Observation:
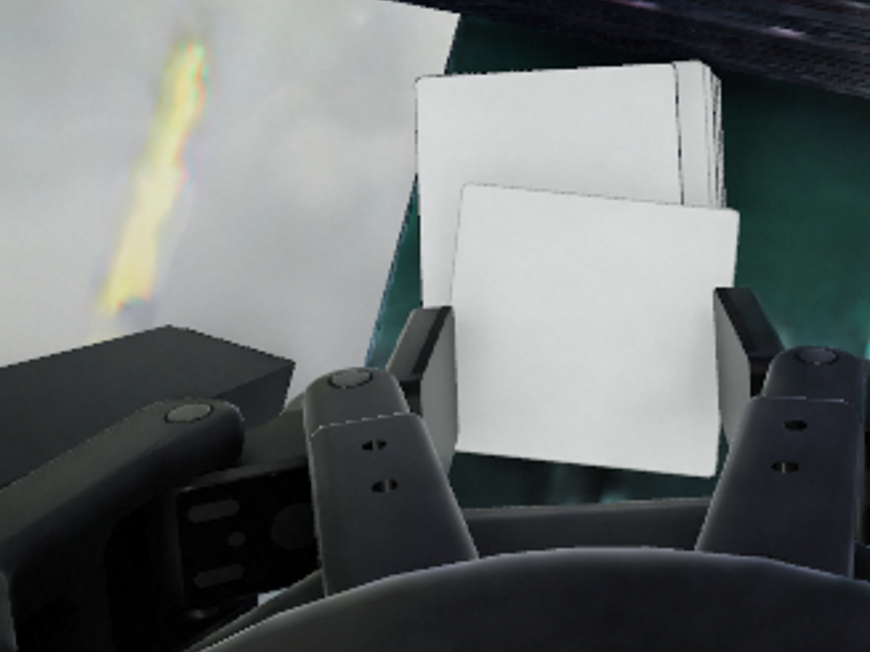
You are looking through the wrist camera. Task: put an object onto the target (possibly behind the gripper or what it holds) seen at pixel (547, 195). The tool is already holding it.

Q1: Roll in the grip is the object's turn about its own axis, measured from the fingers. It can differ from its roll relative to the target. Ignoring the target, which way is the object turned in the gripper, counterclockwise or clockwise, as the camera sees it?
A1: It's turned clockwise in the gripper.
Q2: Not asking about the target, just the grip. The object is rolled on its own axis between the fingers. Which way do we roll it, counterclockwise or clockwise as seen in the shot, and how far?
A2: Counterclockwise, 8.5°
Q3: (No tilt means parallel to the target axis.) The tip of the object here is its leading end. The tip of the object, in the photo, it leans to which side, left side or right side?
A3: left
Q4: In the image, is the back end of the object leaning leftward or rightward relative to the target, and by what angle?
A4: Rightward, 7.0°
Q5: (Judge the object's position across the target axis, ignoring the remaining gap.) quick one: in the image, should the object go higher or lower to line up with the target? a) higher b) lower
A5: a
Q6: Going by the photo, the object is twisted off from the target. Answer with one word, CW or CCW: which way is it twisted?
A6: CW
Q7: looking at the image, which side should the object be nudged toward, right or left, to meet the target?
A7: left
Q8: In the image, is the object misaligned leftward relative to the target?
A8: No
